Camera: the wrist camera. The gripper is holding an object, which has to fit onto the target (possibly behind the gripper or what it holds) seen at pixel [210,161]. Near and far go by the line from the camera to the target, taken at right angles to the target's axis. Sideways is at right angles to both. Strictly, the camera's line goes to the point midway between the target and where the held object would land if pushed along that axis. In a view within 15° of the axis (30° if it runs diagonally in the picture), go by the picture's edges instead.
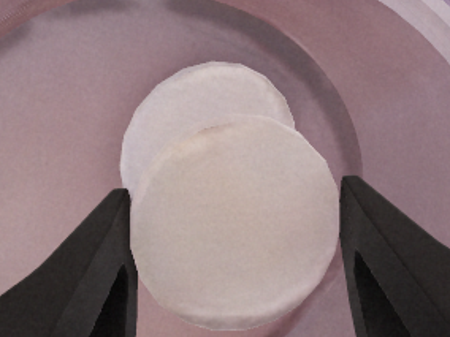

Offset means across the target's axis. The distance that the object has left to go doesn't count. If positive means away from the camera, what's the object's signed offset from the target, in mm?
-3.3 mm
